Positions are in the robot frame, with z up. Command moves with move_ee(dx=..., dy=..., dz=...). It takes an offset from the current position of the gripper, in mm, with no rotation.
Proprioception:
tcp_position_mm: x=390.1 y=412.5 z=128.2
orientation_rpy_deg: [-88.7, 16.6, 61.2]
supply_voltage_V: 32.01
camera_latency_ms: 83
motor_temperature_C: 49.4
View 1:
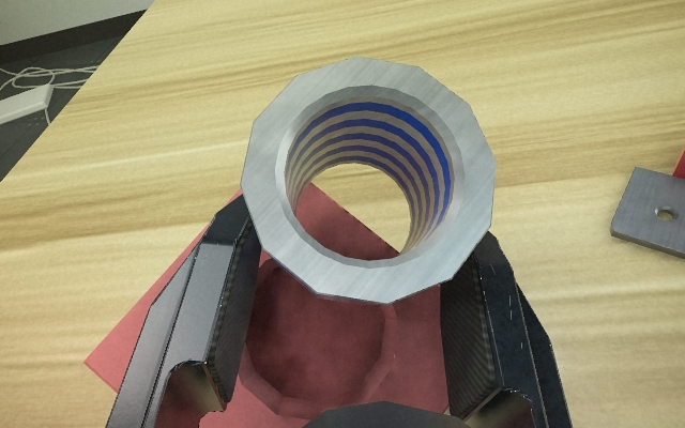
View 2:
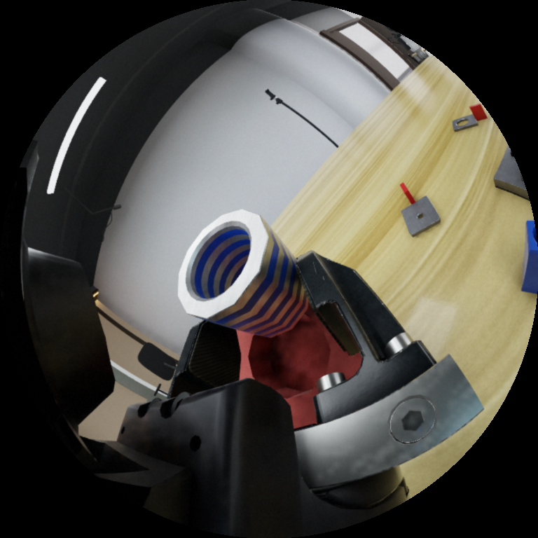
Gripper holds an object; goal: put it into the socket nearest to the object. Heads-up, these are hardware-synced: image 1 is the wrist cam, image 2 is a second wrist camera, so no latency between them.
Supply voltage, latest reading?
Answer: 32.01 V

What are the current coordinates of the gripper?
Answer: x=390.1 y=412.5 z=128.2
